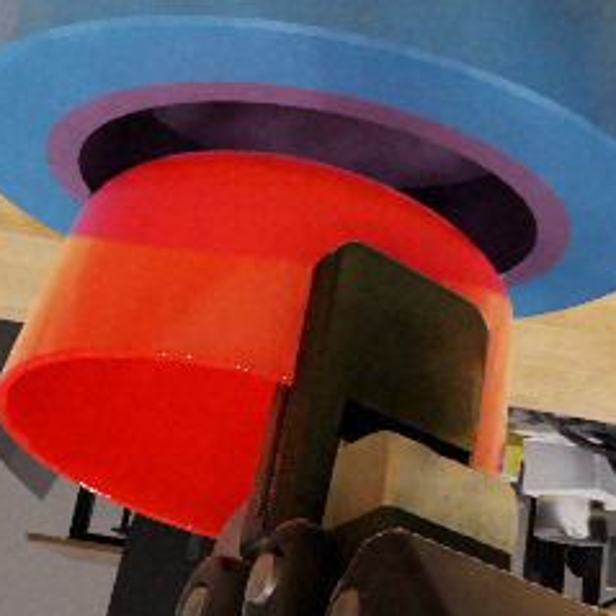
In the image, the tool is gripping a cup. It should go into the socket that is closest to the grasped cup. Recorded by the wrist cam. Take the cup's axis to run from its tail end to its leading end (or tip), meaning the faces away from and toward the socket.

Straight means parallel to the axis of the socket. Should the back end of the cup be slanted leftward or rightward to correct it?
It should be slanted rightward.
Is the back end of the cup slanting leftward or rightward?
It slants leftward.
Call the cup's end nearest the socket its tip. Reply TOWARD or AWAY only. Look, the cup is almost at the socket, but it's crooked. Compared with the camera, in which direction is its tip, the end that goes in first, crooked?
AWAY
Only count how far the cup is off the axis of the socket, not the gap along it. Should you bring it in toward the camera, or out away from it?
In toward the camera
